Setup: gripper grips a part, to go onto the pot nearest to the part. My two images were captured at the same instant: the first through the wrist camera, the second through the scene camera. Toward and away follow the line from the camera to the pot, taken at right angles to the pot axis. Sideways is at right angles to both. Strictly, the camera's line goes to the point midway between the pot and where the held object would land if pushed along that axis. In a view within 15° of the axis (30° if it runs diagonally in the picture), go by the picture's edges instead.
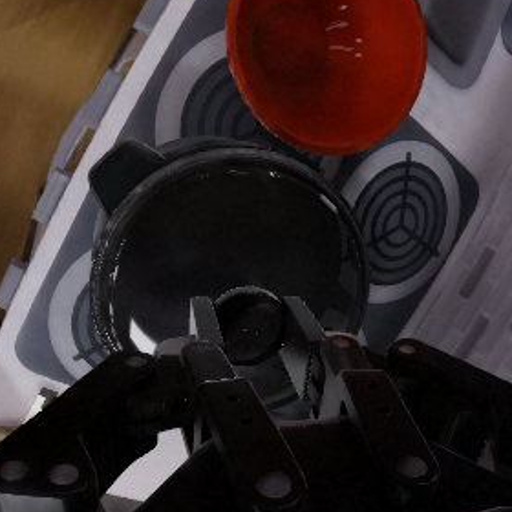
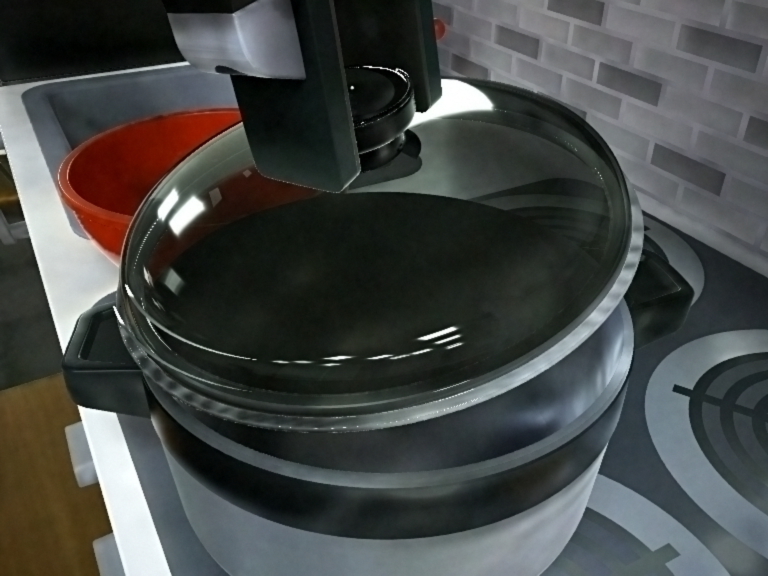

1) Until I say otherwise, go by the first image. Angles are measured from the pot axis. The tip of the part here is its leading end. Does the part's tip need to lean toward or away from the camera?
It needs to lean toward the camera.
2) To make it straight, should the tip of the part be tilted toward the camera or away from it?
The tip should be tilted 10.1° toward the camera.
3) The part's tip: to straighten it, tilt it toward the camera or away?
Toward, by 10.1°.
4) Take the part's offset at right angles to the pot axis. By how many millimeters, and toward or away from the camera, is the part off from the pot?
1.3 mm toward the camera.
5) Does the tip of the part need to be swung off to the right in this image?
No.
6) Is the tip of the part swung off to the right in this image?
Yes.
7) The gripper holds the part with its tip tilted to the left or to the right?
The tip is tilted to the right.
